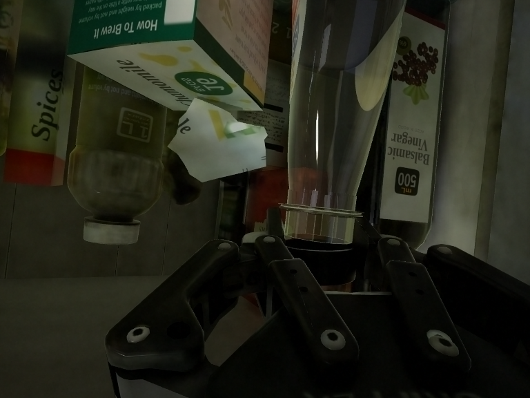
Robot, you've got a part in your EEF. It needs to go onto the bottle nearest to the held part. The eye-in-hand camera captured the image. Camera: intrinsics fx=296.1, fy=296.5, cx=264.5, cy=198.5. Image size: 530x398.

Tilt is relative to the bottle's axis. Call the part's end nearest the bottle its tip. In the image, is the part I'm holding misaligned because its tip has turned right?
No
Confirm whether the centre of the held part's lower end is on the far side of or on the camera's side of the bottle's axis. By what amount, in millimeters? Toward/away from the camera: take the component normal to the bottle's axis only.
Can't tell exactly from this view: probably between 9.0 mm to the camera's side and 12.0 mm to the far side. A closer look or another angle would help.
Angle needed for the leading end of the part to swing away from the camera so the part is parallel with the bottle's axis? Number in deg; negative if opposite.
2
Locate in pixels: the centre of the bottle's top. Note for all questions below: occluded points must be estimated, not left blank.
(316, 237)
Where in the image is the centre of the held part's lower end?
(316, 243)
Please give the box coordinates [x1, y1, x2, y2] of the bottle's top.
[283, 232, 351, 244]
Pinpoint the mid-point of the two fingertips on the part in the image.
(310, 222)
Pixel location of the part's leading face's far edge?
(317, 238)
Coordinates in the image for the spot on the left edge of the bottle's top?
(283, 233)
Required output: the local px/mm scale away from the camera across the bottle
0.2
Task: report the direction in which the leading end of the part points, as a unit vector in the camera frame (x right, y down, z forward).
[0.03, -1.00, -0.01]
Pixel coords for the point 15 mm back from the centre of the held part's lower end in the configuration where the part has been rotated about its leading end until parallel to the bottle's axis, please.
(313, 272)
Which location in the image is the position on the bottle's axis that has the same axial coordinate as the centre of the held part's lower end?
(316, 243)
